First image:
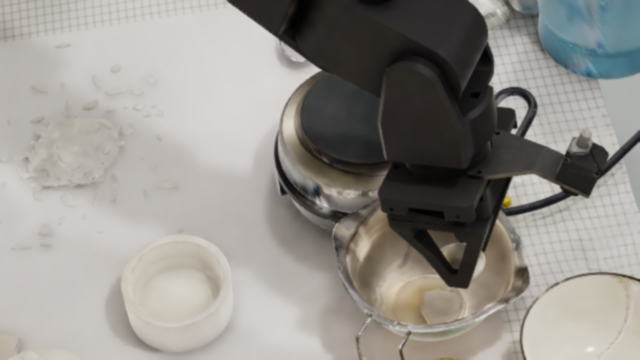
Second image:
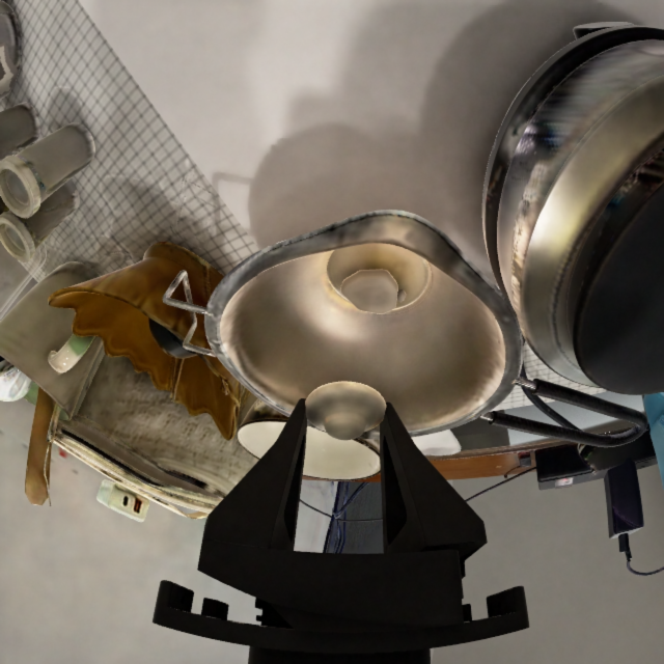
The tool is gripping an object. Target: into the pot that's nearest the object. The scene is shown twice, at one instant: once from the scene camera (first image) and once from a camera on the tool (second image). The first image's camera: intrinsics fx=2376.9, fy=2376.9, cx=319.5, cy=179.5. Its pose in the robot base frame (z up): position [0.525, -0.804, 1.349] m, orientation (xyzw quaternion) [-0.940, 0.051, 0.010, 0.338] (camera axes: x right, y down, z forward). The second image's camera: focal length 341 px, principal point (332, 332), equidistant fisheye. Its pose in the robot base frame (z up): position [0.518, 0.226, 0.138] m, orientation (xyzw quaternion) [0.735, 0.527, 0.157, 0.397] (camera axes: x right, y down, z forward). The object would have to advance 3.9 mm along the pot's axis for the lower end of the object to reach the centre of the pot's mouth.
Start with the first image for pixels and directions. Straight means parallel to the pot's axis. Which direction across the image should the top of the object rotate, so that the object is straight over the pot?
Right
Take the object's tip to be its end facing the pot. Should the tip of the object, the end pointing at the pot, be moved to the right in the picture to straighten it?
No
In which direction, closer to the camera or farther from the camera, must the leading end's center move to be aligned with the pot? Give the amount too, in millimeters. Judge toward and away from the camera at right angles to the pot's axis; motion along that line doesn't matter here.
12 mm farther
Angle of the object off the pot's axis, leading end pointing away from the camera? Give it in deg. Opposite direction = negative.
-10
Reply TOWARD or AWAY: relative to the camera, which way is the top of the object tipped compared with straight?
AWAY
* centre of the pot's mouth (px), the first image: (430, 256)
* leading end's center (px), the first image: (459, 266)
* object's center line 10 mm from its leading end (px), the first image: (458, 255)
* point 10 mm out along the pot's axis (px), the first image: (430, 247)
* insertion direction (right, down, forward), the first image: [0.05, 0.63, 0.77]
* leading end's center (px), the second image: (345, 403)
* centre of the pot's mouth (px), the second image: (361, 370)
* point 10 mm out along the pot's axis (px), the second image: (358, 392)
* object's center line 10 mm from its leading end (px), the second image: (345, 422)
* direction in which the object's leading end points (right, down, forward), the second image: [0.04, -0.68, 0.74]
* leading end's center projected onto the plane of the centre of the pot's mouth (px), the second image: (346, 396)
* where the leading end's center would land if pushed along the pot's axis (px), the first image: (459, 269)
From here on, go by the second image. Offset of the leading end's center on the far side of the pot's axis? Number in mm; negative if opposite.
+22
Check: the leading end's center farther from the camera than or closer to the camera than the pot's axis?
farther
